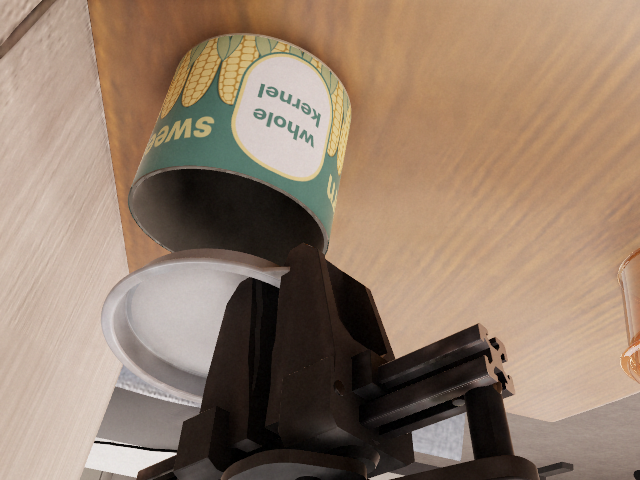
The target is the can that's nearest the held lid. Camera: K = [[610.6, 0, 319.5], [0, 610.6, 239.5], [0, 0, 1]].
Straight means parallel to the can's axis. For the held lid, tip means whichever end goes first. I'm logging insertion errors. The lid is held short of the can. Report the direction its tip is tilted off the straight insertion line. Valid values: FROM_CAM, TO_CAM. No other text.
FROM_CAM
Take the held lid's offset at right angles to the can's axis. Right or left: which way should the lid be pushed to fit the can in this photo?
It should be pushed to the left.
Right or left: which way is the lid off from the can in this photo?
It's off to the right.
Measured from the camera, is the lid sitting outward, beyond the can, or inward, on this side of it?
Inward
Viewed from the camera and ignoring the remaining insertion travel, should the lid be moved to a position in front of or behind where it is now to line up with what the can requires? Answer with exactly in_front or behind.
behind
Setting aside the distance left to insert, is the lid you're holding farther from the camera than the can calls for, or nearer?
Nearer
